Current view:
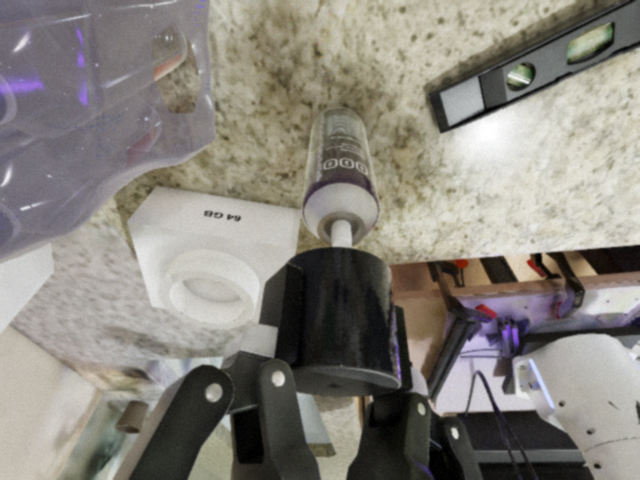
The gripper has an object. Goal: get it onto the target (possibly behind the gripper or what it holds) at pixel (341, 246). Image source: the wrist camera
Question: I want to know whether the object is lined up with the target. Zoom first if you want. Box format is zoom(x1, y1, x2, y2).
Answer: zoom(250, 150, 500, 400)
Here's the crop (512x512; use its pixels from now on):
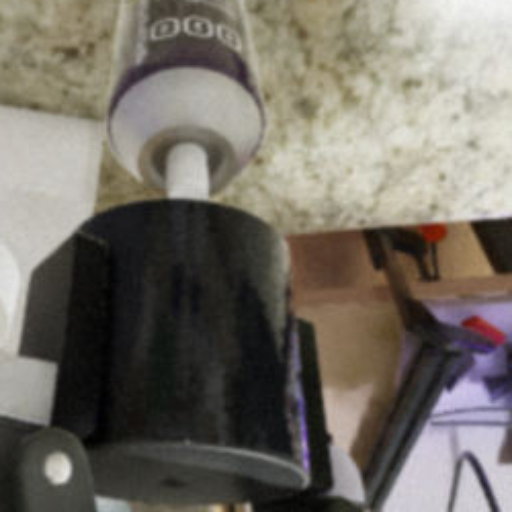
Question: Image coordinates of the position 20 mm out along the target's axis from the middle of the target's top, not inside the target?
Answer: (188, 248)
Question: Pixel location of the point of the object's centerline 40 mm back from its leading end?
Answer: (173, 440)
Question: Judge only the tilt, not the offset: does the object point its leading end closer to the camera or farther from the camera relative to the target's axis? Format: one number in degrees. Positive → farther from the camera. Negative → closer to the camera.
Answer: -13
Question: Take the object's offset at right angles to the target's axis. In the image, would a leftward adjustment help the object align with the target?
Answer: No
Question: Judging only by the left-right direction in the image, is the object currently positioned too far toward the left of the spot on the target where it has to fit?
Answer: Yes
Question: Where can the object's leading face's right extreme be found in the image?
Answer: (289, 263)
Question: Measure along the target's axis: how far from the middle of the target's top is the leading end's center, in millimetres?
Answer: 33 mm
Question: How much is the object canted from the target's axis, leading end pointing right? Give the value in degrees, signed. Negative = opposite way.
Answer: +1
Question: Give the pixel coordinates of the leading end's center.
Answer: (176, 261)
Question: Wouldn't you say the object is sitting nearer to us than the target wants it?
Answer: Yes
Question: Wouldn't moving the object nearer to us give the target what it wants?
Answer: No
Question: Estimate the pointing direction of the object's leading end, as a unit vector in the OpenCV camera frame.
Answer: [0.05, -0.81, 0.59]
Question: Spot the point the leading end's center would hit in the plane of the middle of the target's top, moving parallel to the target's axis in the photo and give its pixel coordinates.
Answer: (176, 171)
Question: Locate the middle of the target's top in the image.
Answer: (187, 197)
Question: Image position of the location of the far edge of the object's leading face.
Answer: (178, 309)
